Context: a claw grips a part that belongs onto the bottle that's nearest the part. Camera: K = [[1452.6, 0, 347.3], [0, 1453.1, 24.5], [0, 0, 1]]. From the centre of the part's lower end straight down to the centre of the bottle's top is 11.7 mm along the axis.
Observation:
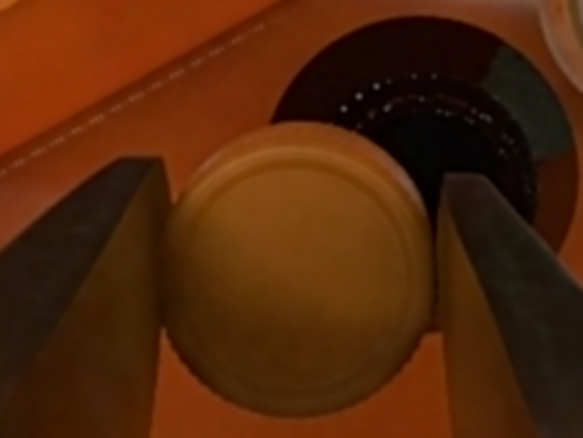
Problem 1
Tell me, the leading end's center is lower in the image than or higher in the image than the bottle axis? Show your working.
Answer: Leading end at x=300, y=254, bottle at x=427, y=198
Gap along the axis ≈ 11.7 mm
Pushed straight on, it lands at x=306, y=241
Its miss has a component of 43.2 px down in the image
Scale that way ≈ 8.52 px/mm
Offset = 43.2 / 8.52 = 5.1 mm
Answer: Lower

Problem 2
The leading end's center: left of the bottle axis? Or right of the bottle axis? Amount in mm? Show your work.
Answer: Leading end at x=300, y=254, bottle at x=427, y=198
Gap along the axis ≈ 11.7 mm
Pushed straight on, it lands at x=306, y=241
Its miss has a component of 120.6 px left
Scale that way ≈ 8.5 px/mm
Offset = 120.6 / 8.5 = 14.2 mm
Answer: 14.2 mm left

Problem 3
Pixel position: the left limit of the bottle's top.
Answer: x=324, y=198

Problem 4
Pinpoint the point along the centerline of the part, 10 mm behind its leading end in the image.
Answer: x=297, y=269

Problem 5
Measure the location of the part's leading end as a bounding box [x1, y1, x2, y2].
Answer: [168, 122, 433, 388]

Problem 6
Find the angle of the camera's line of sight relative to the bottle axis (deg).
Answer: 6

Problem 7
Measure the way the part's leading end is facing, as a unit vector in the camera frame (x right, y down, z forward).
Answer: [0.01, 0.01, 1.00]

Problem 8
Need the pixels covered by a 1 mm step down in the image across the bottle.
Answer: 8.5

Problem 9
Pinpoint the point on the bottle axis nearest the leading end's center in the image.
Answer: x=430, y=209
